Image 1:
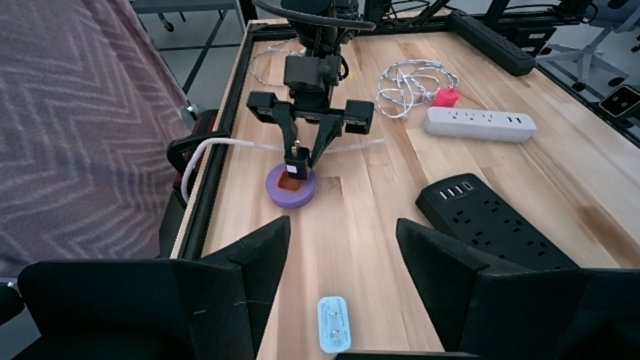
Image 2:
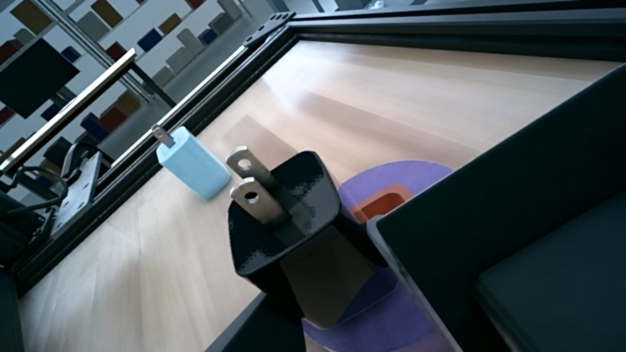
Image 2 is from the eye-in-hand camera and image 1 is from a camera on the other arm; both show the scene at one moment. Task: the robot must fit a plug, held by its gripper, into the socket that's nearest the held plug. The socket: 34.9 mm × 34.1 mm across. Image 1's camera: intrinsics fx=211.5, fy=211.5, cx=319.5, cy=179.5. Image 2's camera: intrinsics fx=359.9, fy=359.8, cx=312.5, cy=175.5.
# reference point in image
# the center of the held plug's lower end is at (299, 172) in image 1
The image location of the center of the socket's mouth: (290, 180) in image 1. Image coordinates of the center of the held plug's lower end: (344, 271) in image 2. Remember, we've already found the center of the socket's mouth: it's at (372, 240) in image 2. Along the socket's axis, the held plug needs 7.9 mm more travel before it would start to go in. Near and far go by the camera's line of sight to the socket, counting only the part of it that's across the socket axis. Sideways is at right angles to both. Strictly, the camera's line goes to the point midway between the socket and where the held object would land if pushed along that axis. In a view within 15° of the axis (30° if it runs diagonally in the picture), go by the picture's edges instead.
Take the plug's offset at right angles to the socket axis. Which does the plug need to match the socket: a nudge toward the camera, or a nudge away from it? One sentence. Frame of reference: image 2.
It needs a nudge away from the camera.

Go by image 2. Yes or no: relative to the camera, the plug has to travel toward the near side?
No

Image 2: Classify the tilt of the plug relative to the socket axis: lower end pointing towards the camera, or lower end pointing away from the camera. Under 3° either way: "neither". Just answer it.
away

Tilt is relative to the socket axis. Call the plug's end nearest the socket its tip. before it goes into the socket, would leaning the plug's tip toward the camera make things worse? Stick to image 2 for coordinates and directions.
no

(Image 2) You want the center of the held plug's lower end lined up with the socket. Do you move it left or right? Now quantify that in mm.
13.9 mm right

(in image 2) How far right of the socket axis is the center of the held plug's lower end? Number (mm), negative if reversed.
-13.9
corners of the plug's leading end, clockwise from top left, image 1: (292, 164), (312, 166), (306, 181), (286, 178)
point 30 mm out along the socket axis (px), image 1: (287, 168)
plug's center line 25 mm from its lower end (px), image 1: (297, 160)
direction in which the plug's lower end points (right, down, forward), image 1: [0.03, 0.66, 0.75]
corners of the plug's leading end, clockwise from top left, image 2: (293, 259), (367, 213), (408, 285), (316, 339)
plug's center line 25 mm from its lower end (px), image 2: (303, 232)
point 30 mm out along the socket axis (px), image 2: (327, 188)
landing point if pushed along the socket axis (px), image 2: (356, 282)
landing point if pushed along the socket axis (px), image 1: (300, 175)
